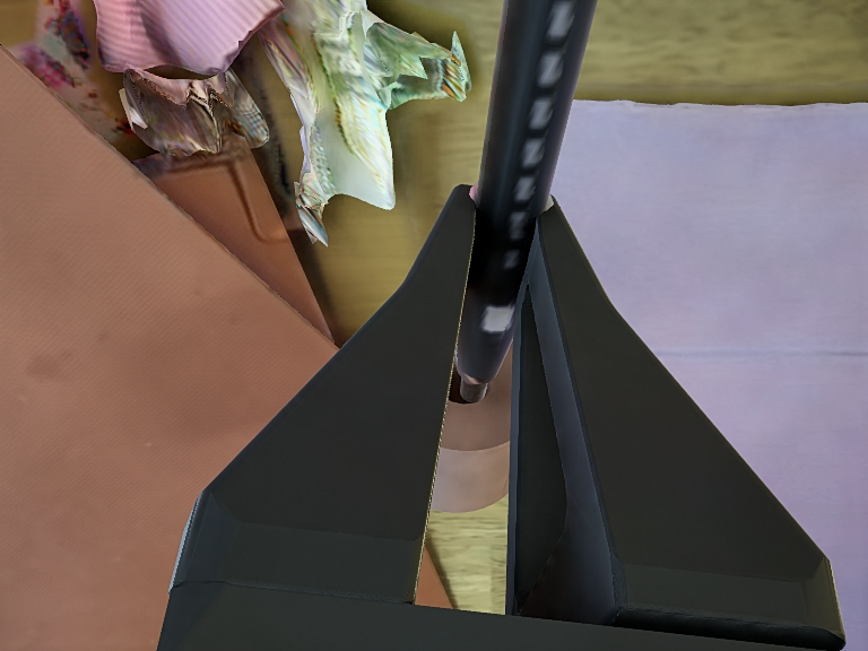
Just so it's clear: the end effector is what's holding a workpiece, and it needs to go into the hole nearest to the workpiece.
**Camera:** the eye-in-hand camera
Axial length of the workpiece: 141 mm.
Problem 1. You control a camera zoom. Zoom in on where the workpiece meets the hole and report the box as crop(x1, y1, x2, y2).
crop(340, 240, 610, 510)
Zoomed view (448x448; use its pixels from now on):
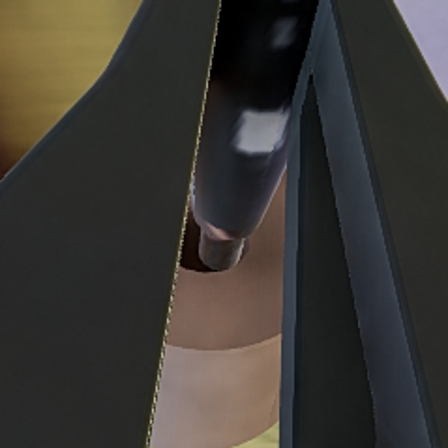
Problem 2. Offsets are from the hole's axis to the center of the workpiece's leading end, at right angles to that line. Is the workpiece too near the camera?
Yes
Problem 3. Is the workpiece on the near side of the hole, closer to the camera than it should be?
Yes
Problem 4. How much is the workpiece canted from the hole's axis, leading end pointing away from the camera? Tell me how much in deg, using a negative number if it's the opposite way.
+8
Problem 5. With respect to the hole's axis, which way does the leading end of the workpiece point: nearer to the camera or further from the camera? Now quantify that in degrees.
further, 8°
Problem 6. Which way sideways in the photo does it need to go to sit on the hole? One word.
left
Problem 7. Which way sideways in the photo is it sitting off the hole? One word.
right
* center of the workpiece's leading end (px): [219, 252]
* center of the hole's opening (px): [203, 233]
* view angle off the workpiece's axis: 27°
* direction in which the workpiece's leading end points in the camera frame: [-0.04, 0.51, 0.86]
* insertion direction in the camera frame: [-0.06, 0.63, 0.77]
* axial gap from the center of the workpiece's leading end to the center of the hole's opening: 4.9 mm
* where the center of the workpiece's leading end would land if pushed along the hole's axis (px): [216, 272]
